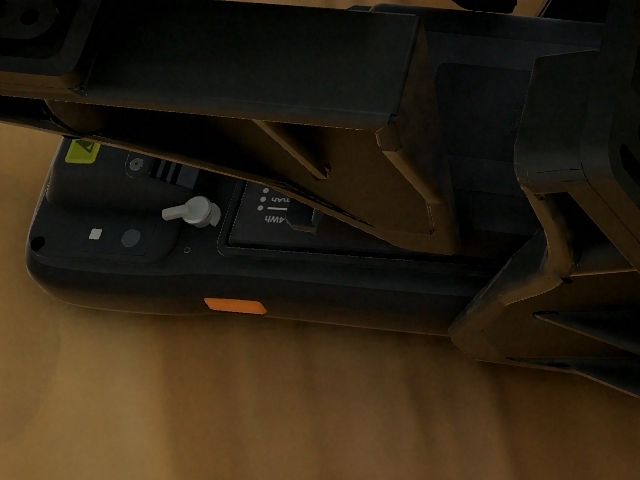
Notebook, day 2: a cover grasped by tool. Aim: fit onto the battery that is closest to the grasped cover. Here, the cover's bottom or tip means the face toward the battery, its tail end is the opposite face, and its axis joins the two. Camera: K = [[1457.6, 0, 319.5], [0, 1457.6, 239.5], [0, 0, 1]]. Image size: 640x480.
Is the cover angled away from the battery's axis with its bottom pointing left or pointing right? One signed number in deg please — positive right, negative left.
-8
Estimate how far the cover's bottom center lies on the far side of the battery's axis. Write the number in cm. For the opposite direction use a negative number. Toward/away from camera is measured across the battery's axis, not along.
-1.5
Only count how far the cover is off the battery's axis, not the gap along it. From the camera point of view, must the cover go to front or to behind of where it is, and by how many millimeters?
To behind, 15 mm
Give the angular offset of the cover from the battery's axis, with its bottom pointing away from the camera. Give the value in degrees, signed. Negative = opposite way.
4
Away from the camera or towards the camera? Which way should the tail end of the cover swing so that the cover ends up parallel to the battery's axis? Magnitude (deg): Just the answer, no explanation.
Away, 4°
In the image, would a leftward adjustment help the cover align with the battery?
Yes
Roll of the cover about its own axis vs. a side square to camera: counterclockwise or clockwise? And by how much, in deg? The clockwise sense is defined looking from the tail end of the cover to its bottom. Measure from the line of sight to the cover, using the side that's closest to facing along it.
Clockwise, 13°
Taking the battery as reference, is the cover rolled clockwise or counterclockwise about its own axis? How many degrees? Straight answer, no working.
Counterclockwise, 1°
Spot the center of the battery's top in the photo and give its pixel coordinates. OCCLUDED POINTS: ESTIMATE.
(399, 157)
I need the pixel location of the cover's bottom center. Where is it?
(519, 138)
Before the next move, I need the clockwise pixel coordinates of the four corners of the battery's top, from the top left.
(283, 64), (578, 74), (535, 265), (224, 238)
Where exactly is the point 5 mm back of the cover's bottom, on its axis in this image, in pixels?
(518, 125)
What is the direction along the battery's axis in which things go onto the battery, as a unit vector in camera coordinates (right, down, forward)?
[0.30, 0.51, 0.81]
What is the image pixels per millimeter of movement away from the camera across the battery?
3.5
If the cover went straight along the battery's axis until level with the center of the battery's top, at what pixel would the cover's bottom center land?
(528, 165)
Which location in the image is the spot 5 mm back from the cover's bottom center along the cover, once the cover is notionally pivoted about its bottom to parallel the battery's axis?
(515, 125)
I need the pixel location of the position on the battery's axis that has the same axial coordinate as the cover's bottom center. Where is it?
(388, 131)
